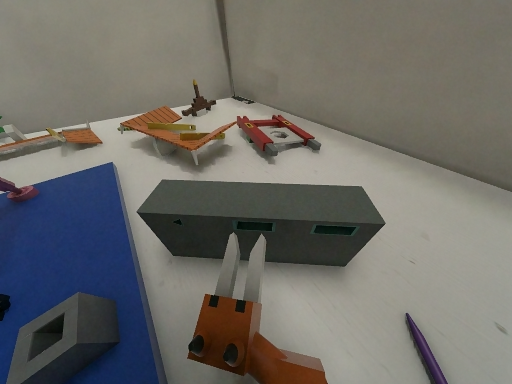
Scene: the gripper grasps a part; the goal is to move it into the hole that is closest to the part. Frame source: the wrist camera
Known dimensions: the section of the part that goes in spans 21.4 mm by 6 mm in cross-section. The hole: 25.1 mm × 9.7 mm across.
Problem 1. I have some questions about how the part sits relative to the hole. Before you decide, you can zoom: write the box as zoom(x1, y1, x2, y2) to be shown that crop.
zoom(170, 134, 420, 384)
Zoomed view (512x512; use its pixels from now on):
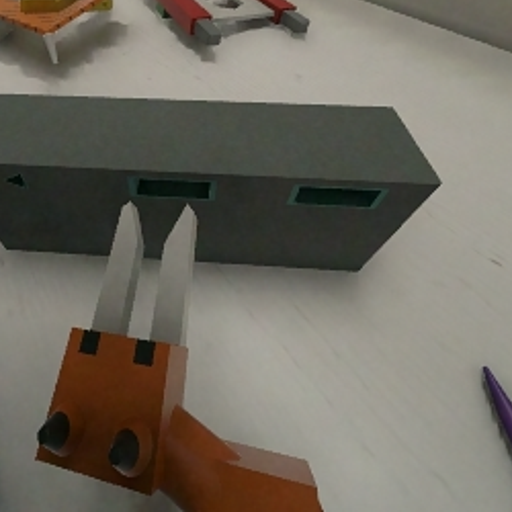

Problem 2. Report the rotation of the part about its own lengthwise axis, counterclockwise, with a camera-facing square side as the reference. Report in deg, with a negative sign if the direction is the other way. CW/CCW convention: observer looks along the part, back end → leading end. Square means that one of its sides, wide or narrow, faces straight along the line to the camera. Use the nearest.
19

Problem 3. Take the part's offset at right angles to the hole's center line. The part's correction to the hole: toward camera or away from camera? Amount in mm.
Away from camera, 8 mm.

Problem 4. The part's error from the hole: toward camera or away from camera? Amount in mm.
Toward camera, 8 mm.

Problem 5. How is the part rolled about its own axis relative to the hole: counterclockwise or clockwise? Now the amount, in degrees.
11° counterclockwise

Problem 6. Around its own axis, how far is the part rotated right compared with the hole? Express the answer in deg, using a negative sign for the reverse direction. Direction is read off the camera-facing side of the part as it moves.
-11

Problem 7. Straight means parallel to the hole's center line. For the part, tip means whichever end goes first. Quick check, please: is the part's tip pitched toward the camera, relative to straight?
Yes

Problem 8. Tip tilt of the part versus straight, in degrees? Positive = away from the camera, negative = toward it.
-12°

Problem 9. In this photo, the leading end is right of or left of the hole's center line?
left

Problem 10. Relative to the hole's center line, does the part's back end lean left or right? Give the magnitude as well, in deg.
4° left

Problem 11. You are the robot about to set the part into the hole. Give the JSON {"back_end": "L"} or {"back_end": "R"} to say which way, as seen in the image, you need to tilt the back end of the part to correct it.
{"back_end": "R"}

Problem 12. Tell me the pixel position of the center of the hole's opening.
[172, 189]

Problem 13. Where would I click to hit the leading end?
[160, 206]

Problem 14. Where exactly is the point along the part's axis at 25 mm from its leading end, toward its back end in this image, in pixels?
[143, 304]

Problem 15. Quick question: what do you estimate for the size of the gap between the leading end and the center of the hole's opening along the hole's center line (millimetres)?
12

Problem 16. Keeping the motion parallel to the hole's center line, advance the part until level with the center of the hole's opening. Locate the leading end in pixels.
[164, 174]
